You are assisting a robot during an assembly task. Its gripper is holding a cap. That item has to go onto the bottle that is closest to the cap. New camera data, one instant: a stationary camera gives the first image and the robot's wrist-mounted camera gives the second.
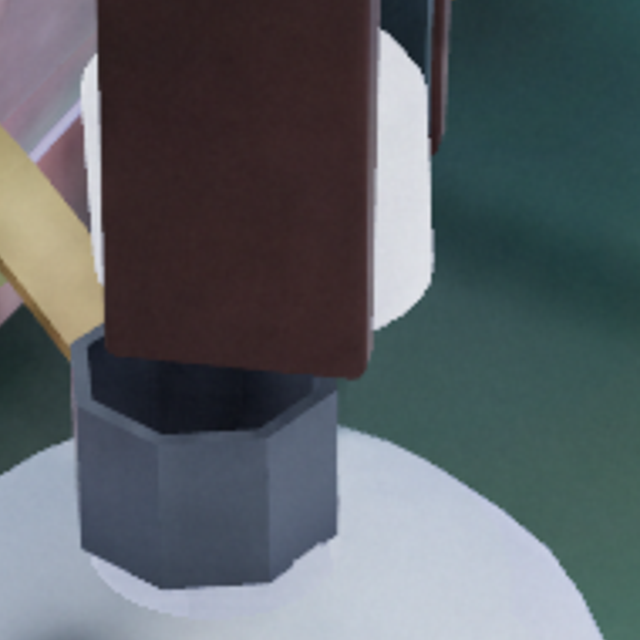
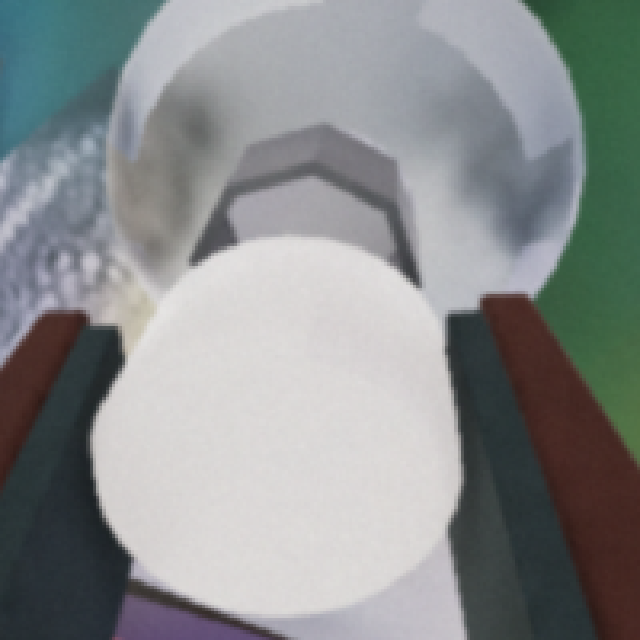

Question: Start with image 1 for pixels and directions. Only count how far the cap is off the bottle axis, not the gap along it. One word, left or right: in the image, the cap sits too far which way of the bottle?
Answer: right
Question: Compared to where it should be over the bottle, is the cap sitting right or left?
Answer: right
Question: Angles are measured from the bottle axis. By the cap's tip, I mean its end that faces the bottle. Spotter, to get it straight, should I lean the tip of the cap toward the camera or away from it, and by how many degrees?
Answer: Away from the camera, 3.5°
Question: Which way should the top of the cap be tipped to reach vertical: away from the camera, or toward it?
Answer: toward
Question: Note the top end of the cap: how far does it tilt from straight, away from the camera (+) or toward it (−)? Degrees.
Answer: 3.5°
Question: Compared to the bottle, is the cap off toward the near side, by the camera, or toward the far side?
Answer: Toward the near side, 1 mm.
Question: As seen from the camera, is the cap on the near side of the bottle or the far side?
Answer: near
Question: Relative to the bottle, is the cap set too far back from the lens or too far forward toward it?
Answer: Too far forward toward the lens, 1 mm.
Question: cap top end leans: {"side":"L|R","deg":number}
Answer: {"side":"R","deg":1.9}
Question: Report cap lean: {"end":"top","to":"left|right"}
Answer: {"end":"top","to":"right"}
